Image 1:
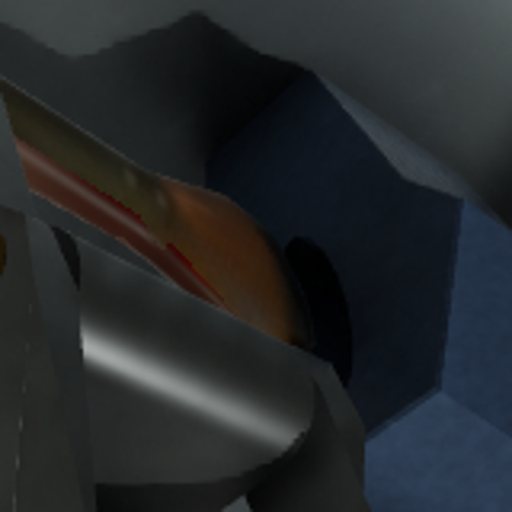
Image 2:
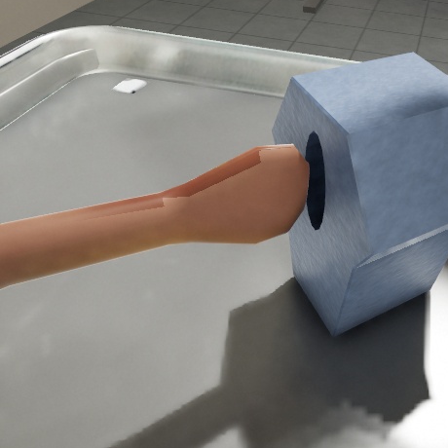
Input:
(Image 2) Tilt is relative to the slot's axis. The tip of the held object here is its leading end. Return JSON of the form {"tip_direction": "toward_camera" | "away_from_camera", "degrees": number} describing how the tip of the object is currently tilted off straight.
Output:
{"tip_direction": "away_from_camera", "degrees": 3}
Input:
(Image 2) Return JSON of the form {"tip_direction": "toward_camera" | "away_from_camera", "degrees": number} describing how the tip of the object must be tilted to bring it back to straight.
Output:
{"tip_direction": "toward_camera", "degrees": 3}
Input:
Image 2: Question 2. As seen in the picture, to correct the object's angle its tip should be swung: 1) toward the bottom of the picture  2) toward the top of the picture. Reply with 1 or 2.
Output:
2
